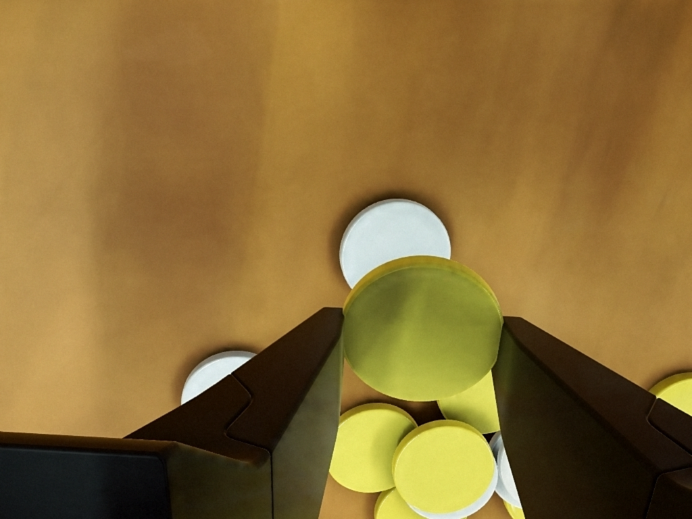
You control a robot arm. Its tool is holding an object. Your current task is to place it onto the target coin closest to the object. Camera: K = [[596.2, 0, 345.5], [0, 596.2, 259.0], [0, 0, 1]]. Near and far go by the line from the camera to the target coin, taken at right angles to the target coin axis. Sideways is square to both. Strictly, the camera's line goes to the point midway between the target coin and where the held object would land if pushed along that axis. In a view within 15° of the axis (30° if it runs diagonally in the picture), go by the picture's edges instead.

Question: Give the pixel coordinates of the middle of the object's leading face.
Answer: [420, 325]
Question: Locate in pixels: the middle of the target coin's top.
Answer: [396, 256]
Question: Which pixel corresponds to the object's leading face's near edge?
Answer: [382, 263]
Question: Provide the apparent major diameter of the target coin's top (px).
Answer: 112
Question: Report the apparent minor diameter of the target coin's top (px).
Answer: 103
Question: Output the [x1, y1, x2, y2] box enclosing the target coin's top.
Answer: [340, 201, 451, 308]
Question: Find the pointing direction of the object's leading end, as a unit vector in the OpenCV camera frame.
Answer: [0.06, -0.44, 0.90]
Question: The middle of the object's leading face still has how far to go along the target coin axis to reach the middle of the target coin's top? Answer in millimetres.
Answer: 46 mm
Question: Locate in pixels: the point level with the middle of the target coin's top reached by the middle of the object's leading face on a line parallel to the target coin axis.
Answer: [376, 247]
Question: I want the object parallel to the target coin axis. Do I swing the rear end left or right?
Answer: right
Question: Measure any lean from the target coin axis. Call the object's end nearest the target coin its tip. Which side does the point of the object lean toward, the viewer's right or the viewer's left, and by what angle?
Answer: The viewer's right, 12.8°
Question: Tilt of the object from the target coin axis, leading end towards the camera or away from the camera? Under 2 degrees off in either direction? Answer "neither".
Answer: neither
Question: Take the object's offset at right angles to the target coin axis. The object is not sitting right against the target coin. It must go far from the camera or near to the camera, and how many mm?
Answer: Far from the camera, by 5 mm.
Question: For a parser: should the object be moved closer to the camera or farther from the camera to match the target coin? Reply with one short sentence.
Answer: It should be moved farther from the camera.
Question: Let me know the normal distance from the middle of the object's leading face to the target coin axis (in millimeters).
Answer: 6
